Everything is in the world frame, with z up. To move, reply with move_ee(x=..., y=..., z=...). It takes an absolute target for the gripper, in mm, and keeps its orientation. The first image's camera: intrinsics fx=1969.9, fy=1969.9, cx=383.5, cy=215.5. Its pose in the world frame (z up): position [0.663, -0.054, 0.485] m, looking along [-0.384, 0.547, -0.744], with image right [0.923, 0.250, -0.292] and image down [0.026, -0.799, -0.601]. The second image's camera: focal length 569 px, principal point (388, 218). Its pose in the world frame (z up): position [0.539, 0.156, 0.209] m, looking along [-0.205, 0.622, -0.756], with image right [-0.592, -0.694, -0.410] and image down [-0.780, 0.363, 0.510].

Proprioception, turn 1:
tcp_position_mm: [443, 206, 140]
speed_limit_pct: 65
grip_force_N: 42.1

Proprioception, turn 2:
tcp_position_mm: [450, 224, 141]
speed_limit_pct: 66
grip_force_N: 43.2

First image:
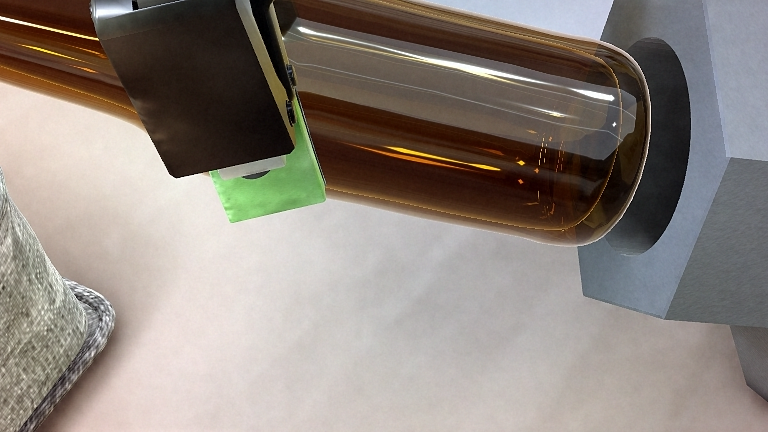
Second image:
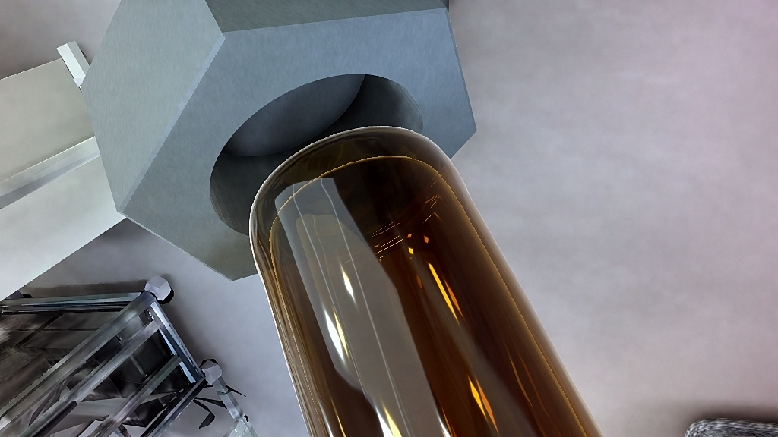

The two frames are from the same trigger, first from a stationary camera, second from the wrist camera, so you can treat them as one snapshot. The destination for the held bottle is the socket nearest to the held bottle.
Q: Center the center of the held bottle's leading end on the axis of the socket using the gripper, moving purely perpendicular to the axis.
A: move_ee(x=455, y=222, z=146)

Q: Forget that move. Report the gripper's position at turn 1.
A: [443, 206, 140]

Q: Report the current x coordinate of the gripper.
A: 450 mm

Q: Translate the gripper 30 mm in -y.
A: move_ee(x=450, y=194, z=141)
